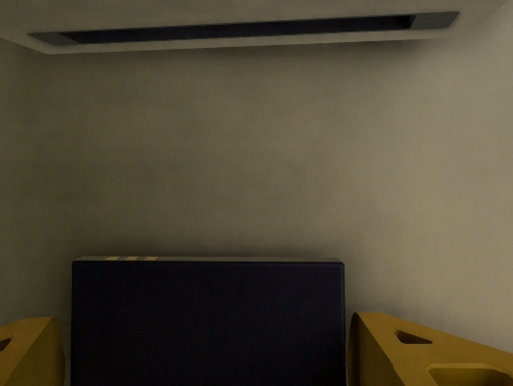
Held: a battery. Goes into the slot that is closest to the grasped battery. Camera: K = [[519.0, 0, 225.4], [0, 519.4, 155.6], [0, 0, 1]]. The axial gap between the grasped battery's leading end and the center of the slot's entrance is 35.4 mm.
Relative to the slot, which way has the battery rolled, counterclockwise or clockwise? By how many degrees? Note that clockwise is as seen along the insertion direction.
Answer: Clockwise, 9°
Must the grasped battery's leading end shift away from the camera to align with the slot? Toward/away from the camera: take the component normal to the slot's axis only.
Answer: No
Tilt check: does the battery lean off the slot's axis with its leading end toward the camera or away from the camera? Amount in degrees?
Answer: Away, 2°
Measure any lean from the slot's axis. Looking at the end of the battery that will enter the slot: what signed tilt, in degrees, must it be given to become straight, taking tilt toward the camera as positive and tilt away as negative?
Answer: 2°
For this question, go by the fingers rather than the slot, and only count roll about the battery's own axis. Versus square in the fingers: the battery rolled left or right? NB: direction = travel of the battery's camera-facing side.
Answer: Left
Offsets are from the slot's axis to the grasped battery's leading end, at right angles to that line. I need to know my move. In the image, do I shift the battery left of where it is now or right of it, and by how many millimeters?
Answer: Right of it, 3 mm
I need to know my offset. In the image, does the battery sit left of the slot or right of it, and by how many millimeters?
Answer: Left of it, 3 mm
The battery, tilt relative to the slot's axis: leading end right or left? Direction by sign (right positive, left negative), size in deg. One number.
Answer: -1
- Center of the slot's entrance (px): (229, 30)
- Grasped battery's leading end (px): (207, 258)
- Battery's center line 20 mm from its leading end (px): (207, 372)
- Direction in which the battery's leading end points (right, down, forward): [0.00, -1.00, 0.05]
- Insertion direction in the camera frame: [0.01, -1.00, 0.01]
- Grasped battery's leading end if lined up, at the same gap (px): (227, 287)
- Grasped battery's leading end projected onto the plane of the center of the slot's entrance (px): (208, 59)
